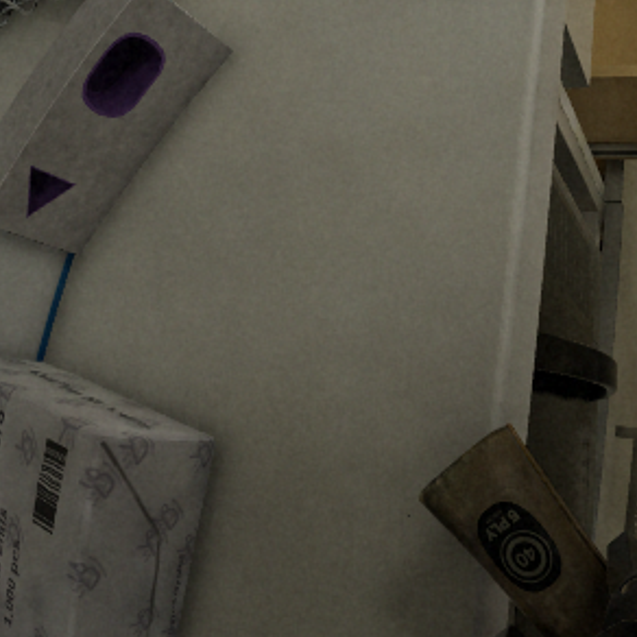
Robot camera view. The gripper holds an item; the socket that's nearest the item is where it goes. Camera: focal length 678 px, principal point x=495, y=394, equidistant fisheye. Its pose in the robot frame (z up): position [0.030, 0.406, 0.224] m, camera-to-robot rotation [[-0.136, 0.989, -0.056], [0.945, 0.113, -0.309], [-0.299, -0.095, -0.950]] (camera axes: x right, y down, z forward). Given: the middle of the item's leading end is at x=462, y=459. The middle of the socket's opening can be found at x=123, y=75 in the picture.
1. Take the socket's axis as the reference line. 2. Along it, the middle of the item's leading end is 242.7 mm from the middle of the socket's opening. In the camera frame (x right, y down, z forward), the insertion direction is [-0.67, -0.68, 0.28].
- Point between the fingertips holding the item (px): x=584, y=610
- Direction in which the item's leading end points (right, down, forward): [-0.60, -0.78, 0.16]
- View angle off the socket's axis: 33°
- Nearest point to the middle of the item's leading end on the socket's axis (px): x=463, y=458
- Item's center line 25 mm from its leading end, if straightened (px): x=523, y=523
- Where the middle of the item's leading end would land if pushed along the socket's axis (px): x=123, y=76

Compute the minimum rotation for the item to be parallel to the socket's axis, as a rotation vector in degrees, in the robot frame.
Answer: [5, -3, 8]

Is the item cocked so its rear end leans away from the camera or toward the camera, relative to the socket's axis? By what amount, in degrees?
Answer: 7° away

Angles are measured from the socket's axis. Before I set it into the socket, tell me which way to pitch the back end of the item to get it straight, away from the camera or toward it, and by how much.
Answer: Toward the camera by 7°

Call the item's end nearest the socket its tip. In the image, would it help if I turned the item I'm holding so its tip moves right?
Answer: No

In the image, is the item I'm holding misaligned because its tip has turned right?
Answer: Yes
